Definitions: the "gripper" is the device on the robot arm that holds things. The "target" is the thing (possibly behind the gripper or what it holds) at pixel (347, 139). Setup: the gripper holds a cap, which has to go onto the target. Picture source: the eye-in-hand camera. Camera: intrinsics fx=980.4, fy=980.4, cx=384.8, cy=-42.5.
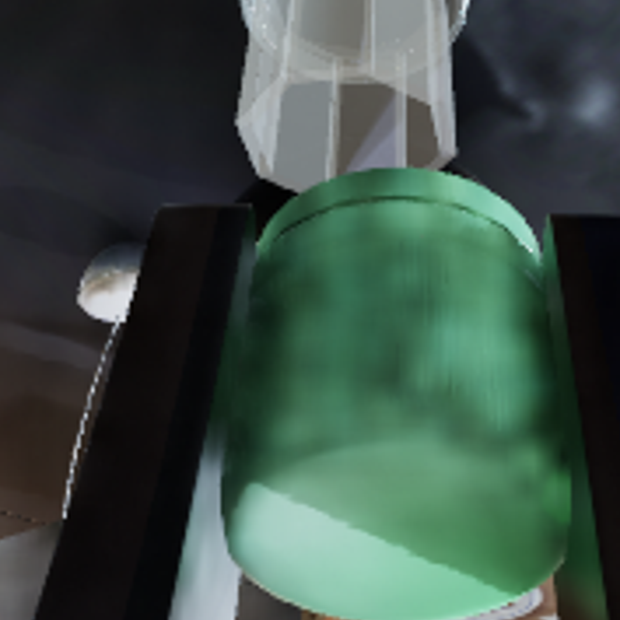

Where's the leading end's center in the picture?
(397, 272)
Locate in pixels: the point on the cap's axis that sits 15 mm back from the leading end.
(396, 433)
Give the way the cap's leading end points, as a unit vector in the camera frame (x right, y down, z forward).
[0.01, -0.52, 0.86]
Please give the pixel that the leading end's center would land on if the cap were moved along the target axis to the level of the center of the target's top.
(397, 170)
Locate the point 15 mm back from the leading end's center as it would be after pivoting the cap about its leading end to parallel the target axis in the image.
(398, 450)
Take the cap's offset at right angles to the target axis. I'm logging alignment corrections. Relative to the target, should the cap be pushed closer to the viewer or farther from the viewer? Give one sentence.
It should be pushed closer to the viewer.
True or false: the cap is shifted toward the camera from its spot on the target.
False
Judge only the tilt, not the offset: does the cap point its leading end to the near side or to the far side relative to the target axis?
far side
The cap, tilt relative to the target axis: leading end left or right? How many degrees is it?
1° right
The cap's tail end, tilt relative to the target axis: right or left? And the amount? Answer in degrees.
1° left
